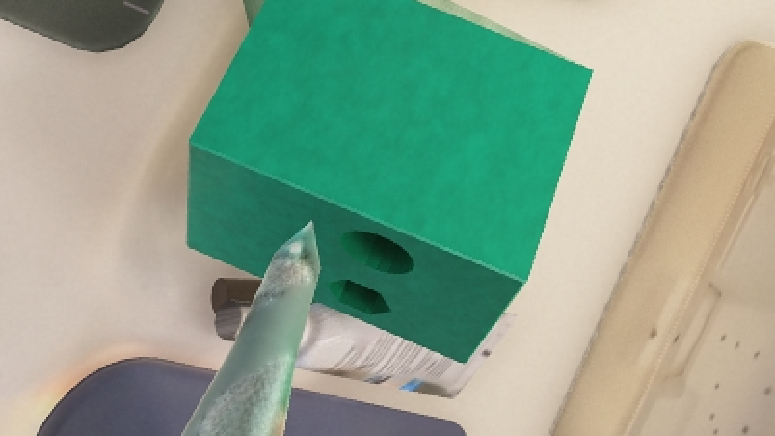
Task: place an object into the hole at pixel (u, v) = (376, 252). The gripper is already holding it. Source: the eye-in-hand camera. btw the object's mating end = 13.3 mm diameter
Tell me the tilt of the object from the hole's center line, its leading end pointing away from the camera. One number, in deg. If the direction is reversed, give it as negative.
+11
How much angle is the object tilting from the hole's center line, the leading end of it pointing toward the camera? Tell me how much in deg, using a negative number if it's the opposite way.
-11
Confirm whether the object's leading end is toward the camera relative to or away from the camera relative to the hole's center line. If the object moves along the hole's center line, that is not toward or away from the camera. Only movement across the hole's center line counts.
Toward
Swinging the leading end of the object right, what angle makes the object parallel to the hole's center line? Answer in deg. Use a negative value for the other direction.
+4
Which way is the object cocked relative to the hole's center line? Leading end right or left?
Left
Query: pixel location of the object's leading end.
(312, 220)
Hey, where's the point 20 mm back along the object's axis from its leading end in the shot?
(277, 318)
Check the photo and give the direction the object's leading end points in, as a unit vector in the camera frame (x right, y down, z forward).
[0.26, -0.69, 0.68]
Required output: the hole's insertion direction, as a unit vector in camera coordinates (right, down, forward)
[0.36, -0.77, 0.53]
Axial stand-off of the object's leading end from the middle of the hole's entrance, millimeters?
8 mm
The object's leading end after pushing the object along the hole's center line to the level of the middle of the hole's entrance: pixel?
(329, 182)
